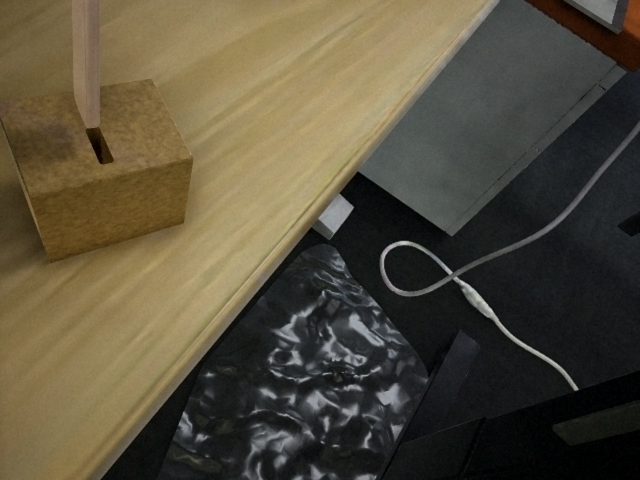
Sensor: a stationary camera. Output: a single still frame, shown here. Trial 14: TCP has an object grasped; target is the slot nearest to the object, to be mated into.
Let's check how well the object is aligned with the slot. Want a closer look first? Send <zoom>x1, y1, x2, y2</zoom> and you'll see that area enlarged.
<zoom>0, 0, 260, 260</zoom>
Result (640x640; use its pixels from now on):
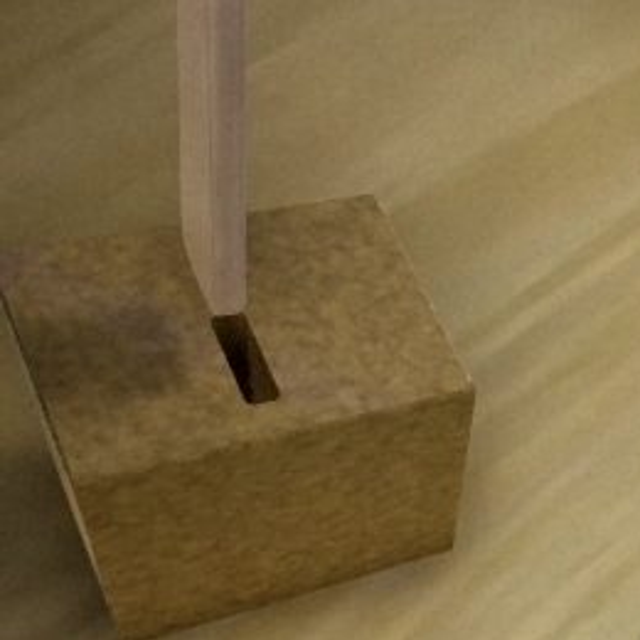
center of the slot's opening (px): (245, 357)
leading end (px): (213, 282)
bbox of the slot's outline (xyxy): [210, 313, 280, 404]
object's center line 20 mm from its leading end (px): (211, 127)
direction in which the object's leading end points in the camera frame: [-0.36, 0.49, 0.79]
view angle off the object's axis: 42°
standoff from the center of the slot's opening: 9 mm
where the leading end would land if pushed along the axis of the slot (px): (220, 340)
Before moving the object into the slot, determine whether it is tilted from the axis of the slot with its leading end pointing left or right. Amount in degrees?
4° left
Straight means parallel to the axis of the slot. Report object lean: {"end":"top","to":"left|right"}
{"end":"top","to":"right"}
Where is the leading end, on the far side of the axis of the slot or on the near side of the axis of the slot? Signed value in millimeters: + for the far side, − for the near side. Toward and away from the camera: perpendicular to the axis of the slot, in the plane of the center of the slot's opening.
2
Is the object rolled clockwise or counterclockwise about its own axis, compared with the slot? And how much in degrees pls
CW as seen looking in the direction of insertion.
2° clockwise
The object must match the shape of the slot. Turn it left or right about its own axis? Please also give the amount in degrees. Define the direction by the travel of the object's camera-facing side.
2° right
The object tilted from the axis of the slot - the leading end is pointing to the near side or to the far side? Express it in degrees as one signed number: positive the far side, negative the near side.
-1
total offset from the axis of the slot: 3 mm
